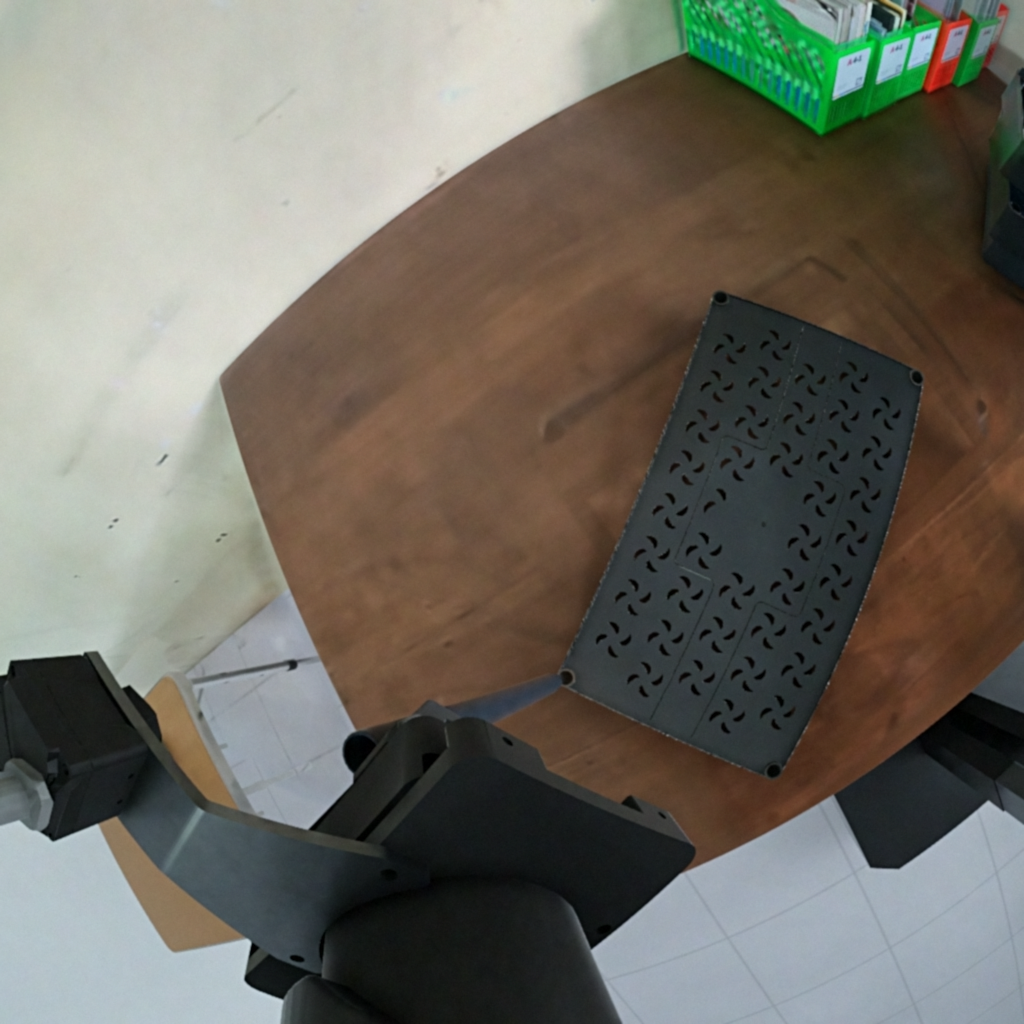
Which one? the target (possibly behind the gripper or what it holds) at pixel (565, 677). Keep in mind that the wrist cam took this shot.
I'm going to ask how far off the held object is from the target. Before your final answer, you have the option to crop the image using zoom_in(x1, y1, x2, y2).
zoom_in(520, 620, 620, 720)
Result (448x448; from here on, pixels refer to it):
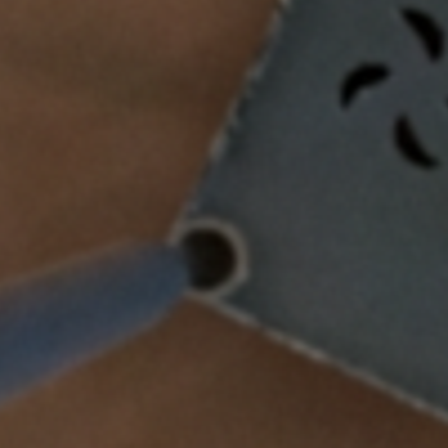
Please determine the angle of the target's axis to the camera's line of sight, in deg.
17°
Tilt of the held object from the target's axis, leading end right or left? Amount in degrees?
left, 1°
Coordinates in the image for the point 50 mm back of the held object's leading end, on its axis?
[89, 303]
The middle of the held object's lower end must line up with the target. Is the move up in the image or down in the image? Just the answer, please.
down
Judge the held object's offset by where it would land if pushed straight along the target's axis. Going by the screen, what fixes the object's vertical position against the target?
Bring it lower
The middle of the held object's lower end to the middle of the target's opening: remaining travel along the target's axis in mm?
Hard to tell from this far: roughly 16 to 61 mm. A closer look would settle it.
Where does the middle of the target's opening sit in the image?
[204, 259]
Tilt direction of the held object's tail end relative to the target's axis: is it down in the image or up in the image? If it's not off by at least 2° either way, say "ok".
up
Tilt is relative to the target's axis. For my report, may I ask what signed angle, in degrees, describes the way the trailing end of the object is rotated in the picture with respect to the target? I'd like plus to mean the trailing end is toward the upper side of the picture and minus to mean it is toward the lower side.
+6°
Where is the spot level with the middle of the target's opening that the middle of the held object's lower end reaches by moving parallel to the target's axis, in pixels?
[193, 242]
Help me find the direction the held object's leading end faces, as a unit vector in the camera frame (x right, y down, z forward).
[0.29, 0.23, 0.93]
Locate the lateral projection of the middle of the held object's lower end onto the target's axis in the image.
[166, 293]
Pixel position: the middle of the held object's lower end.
[154, 275]
